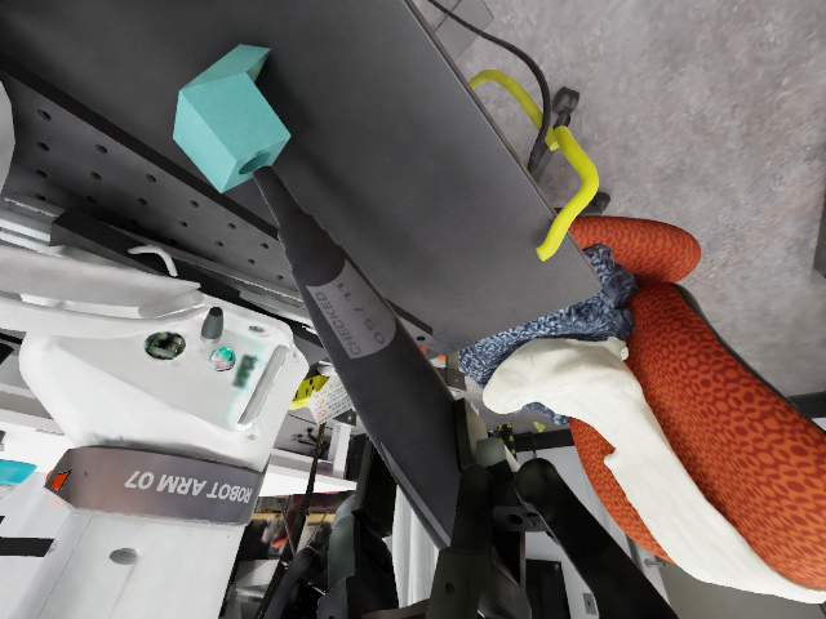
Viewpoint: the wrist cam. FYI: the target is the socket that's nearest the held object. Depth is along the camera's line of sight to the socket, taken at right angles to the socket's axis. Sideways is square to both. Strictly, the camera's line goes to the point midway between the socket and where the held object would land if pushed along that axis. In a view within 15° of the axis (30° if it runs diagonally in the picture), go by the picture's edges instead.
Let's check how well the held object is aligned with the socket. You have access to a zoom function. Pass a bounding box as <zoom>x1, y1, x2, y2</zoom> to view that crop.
<zoom>210, 120, 340, 250</zoom>
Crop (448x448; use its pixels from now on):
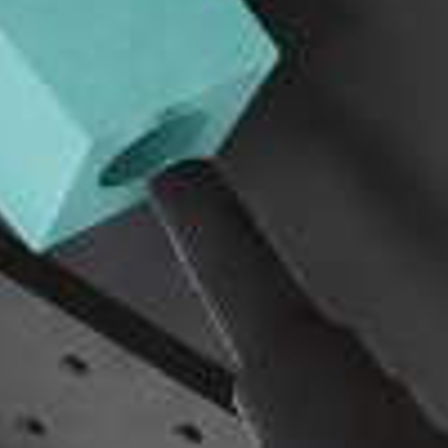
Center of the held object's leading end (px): (184, 181)
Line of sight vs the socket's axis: 77 degrees
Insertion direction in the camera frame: [-0.55, -0.76, -0.36]
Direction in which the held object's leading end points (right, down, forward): [-0.51, -0.86, -0.06]
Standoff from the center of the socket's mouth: 5 mm
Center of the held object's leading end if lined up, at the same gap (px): (180, 182)
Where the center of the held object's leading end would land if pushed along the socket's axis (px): (158, 148)
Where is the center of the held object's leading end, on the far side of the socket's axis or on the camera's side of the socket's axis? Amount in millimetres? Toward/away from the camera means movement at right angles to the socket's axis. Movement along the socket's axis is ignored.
Hard to tell from this view: somewhere between 5 mm to the camera's side and 5 mm to the far side. A closer look or another angle would help.
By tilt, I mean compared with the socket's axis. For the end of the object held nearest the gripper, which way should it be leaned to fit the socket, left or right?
right
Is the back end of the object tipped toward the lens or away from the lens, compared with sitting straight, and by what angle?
Toward the lens, 17°
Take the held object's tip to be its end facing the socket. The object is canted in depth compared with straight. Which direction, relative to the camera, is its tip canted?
Away from the camera
